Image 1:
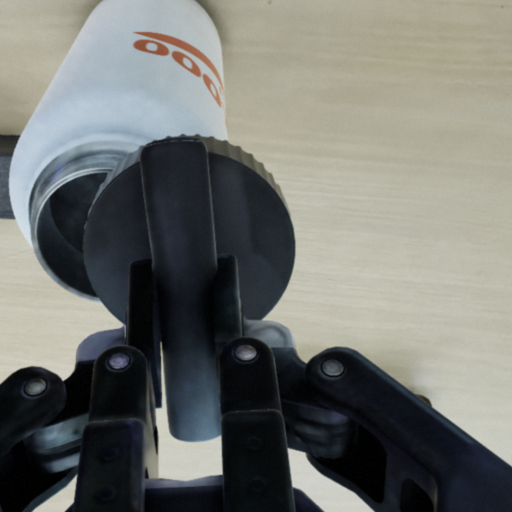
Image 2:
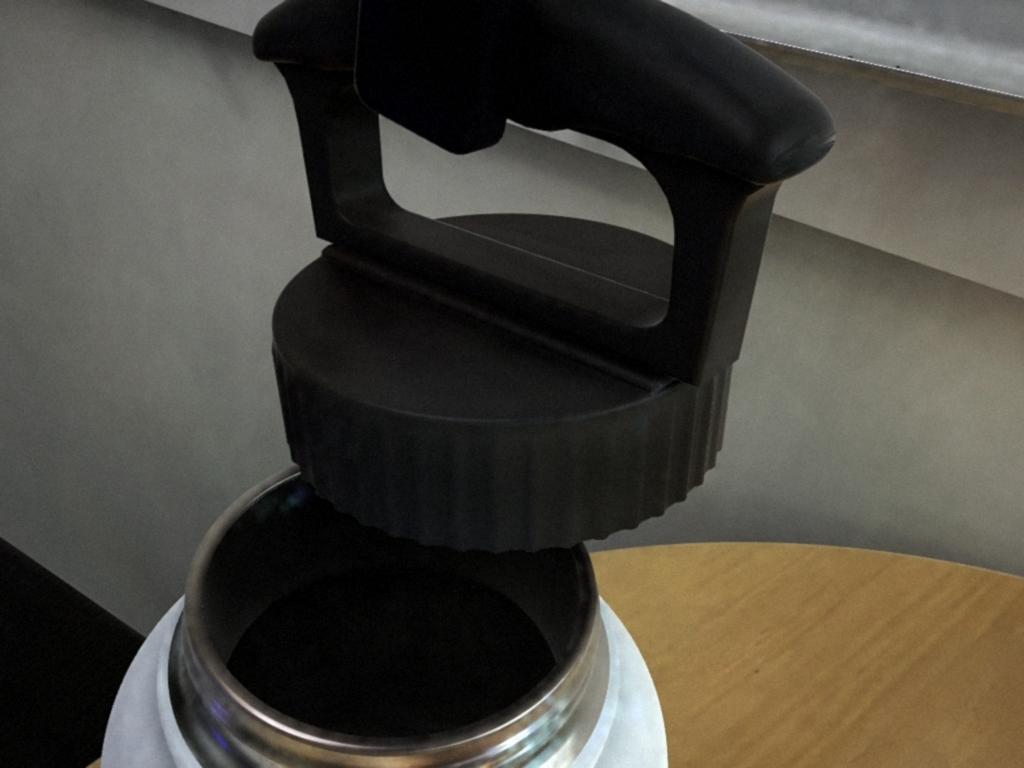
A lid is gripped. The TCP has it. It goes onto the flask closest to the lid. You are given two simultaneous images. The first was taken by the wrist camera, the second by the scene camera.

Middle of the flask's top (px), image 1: [109, 238]
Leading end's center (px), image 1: [189, 229]
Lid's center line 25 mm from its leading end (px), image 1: [188, 259]
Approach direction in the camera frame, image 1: [0.04, -0.47, 0.88]
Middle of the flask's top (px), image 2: [394, 573]
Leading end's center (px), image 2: [505, 413]
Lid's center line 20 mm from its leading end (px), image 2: [504, 300]
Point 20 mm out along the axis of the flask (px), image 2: [396, 467]
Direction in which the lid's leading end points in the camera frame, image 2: [0.01, 0.86, 0.52]
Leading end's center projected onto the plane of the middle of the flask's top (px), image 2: [501, 456]
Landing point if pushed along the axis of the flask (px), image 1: [190, 217]
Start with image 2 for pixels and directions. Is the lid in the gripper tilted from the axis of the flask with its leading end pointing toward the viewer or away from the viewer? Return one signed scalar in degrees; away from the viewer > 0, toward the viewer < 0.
-6
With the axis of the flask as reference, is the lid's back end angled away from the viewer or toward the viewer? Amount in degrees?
6° away
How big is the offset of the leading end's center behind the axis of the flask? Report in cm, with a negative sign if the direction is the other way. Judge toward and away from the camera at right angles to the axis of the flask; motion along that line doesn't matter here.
2.7
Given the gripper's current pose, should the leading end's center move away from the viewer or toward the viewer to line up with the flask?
Toward
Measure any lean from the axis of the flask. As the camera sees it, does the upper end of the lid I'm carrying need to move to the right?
Yes
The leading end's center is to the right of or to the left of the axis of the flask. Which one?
Right
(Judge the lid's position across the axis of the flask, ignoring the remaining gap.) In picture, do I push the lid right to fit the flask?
No
